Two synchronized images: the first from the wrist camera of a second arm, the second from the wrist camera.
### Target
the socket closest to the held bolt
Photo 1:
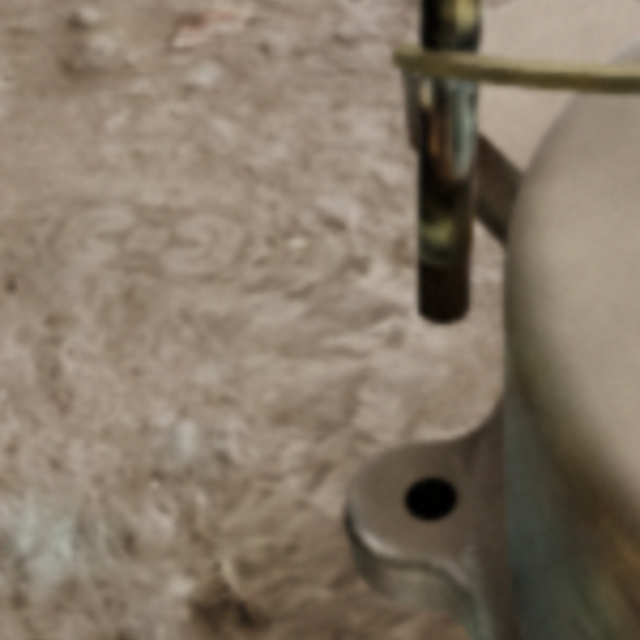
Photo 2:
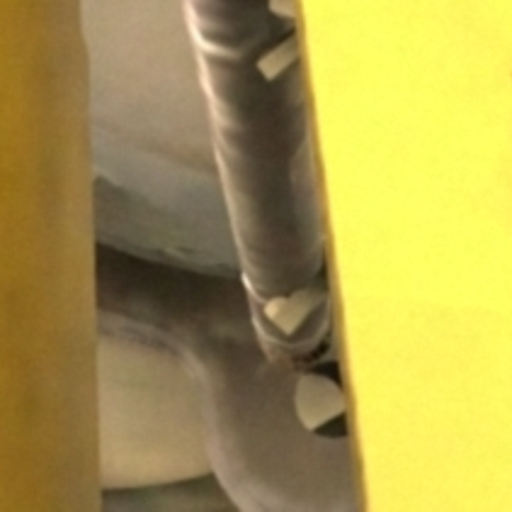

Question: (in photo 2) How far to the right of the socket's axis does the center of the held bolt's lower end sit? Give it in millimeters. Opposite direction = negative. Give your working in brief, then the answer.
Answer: Leading end at x=295, y=335, socket at x=332, y=399
Gap along the axis ≈ 24.2 mm
Pushed straight in, it lands at x=247, y=369
Its miss has a component of 85.3 px left
Scale that way ≈ 12.7 px/mm
Offset = 85.3 / 12.7 = 6.7 mm
So: -6.7

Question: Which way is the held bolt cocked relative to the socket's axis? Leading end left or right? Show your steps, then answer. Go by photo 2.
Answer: Leading end at x=295, y=335
50 mm back along its center line: x=269, y=187
If it were straight, that would be at x=429, y=238
The difference has a component of 156.4 px left
At about 16.92 px/mm, that's 156.4 / 16.92 = 9.2 mm
Its tail end leans asin(9.2 / 50) = 11° that way, so its leading end points right
So: Right

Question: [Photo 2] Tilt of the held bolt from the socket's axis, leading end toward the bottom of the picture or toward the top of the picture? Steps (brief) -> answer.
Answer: Leading end at x=295, y=335
50 mm back along its center line: x=269, y=187
If it were straight, that would be at x=429, y=238
The difference has a component of 50.6 px toward the top of the picture
At about 17.37 px/mm, that's 50.6 / 17.37 = 2.9 mm
Its tail end leans asin(2.9 / 50) = 3° that way, so its leading end points toward the bottom of the picture
So: Down

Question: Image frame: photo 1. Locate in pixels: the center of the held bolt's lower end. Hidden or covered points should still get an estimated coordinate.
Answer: x=443, y=311

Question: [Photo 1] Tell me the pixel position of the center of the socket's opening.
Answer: x=430, y=499

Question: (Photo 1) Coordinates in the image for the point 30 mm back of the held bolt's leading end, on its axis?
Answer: x=450, y=46

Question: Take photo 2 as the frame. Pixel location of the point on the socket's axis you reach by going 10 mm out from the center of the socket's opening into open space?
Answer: x=354, y=386

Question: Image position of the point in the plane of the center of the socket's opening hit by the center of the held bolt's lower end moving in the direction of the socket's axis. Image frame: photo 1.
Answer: x=456, y=452

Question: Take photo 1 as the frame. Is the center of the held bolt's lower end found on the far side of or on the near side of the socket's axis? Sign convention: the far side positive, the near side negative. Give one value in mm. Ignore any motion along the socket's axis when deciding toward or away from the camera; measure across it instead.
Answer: 6.1
